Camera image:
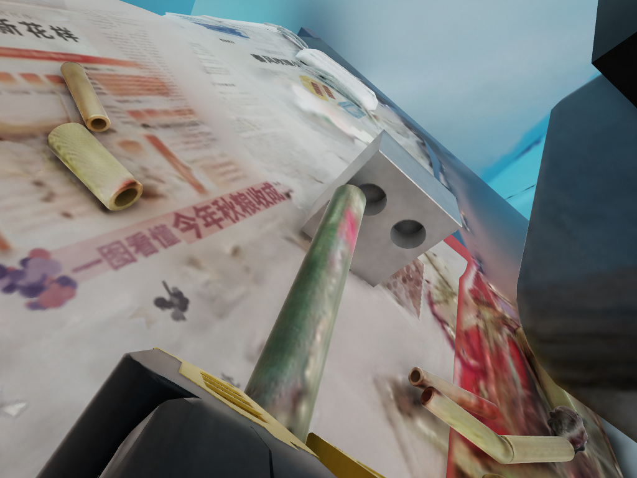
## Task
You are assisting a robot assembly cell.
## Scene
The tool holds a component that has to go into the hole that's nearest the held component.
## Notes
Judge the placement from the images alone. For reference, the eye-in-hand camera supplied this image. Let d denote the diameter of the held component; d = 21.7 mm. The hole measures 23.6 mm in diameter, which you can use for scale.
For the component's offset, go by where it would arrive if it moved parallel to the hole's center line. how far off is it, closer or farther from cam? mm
closer, 1 mm
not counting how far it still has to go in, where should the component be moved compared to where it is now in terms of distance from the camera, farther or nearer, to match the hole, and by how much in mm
farther, 1 mm
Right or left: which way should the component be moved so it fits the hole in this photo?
right
